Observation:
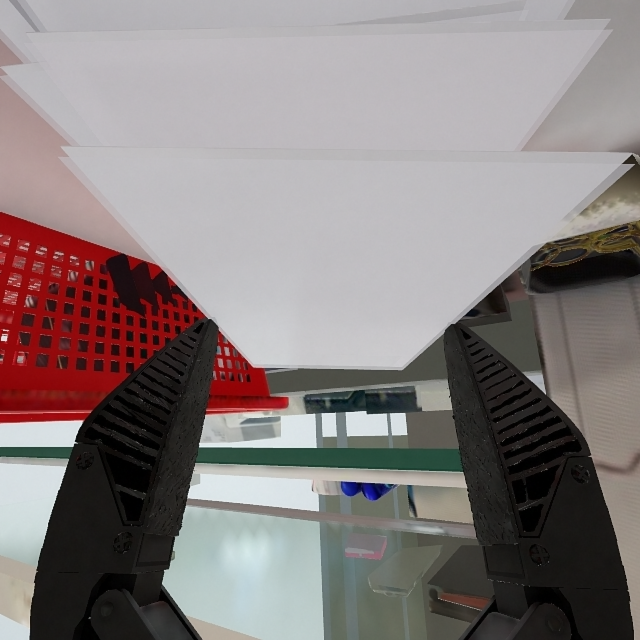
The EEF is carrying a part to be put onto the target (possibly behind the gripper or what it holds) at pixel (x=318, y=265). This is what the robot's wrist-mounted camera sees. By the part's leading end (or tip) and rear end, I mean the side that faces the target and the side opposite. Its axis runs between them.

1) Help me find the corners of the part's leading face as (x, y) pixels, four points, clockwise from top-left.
(60, 145), (632, 152), (402, 366), (253, 363)
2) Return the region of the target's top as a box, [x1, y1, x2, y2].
[19, 27, 617, 325]
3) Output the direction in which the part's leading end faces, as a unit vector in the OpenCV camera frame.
[0.02, -0.95, 0.30]
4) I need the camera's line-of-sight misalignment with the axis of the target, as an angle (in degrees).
67
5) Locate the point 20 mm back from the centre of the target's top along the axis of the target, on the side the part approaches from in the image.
(321, 317)
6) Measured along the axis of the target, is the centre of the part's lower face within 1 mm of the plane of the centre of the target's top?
No
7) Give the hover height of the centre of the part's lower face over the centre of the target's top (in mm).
20.1
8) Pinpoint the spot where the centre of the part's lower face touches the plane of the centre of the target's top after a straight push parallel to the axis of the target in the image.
(328, 270)
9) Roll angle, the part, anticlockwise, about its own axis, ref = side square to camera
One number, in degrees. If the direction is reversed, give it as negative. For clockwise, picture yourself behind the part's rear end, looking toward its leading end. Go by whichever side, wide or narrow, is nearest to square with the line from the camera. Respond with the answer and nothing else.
-1
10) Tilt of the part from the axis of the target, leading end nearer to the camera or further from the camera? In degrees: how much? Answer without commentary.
3 degrees further
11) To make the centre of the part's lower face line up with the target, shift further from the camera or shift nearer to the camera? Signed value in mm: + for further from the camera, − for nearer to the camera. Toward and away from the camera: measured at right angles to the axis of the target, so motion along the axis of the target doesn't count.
-5.8
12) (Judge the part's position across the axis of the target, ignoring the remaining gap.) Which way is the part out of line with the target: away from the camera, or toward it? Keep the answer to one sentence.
It is out of line away from the camera.
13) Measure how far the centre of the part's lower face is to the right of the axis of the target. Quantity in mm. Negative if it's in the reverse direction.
+3.6
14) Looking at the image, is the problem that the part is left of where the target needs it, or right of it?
It's right of it.
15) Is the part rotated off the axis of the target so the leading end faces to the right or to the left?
Right
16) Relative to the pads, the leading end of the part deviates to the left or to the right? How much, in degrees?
Can't tell exactly from this view: probably between 25 degrees left and 17 degrees right. I'd look again from closer, or from another side.
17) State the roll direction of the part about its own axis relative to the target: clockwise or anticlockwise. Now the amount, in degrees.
1 degree anticlockwise
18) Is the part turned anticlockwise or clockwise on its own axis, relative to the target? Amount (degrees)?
1 degree anticlockwise
